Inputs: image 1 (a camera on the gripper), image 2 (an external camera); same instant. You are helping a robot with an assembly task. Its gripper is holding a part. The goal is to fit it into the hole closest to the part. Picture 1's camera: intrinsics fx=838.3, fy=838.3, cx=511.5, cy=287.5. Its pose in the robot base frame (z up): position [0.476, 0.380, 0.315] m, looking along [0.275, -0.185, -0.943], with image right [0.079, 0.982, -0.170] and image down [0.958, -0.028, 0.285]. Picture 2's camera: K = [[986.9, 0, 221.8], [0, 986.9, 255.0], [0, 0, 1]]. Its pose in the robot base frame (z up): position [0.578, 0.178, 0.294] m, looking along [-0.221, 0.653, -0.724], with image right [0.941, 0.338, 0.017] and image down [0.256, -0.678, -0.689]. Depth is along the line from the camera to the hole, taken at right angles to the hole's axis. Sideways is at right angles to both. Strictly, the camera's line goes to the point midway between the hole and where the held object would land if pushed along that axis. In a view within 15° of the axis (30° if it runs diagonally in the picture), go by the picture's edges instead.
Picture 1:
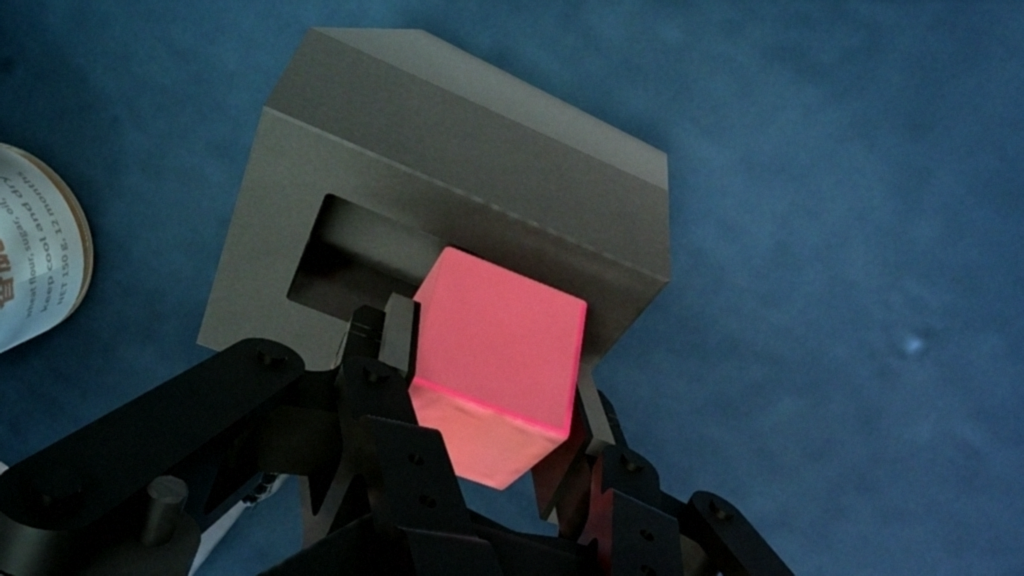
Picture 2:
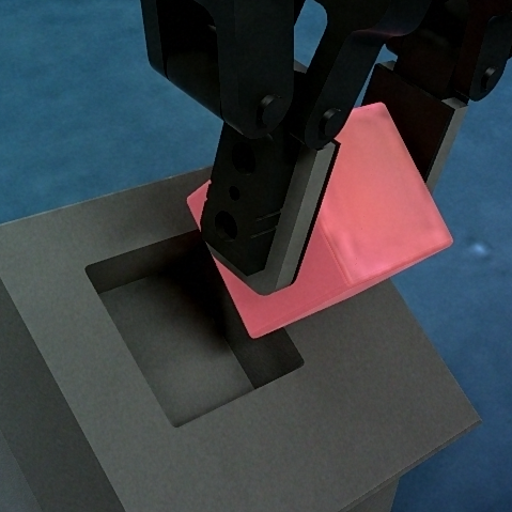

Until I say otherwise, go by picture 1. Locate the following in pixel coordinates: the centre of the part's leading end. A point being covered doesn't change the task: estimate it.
[489, 309]

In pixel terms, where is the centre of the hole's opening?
[382, 279]

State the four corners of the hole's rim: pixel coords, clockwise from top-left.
[326, 191], [488, 258], [429, 353], [284, 298]

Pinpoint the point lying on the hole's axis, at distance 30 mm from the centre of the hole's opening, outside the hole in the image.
[352, 373]

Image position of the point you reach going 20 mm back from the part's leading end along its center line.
[474, 380]

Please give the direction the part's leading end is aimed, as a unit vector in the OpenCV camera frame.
[0.16, -0.79, 0.59]

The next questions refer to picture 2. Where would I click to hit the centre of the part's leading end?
[271, 249]

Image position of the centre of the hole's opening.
[198, 317]

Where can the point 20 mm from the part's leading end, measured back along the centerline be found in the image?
[322, 216]

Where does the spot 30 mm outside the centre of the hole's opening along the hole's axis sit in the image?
[264, 251]

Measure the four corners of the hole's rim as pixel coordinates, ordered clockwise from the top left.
[82, 266], [219, 221], [306, 364], [173, 429]

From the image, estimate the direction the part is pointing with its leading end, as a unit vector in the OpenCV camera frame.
[-0.54, 0.36, 0.76]

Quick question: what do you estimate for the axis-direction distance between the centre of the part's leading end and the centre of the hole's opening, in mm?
4

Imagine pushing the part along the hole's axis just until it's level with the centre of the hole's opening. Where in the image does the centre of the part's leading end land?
[263, 256]

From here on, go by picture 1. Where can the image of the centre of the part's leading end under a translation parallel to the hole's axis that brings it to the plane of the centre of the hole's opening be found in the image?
[491, 299]

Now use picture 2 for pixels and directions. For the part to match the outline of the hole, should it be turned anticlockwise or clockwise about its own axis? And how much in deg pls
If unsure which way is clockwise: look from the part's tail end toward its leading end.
0 deg

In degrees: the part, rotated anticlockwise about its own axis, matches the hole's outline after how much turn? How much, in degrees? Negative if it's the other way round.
0

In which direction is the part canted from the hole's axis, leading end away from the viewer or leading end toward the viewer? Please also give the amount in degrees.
2 deg away

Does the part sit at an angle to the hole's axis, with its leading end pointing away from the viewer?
yes

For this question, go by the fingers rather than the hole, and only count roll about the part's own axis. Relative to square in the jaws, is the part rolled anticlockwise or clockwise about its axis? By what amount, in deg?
1 deg clockwise

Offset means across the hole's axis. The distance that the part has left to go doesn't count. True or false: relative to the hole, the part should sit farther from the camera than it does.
False

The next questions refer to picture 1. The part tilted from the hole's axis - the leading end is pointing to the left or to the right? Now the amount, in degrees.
1 deg right
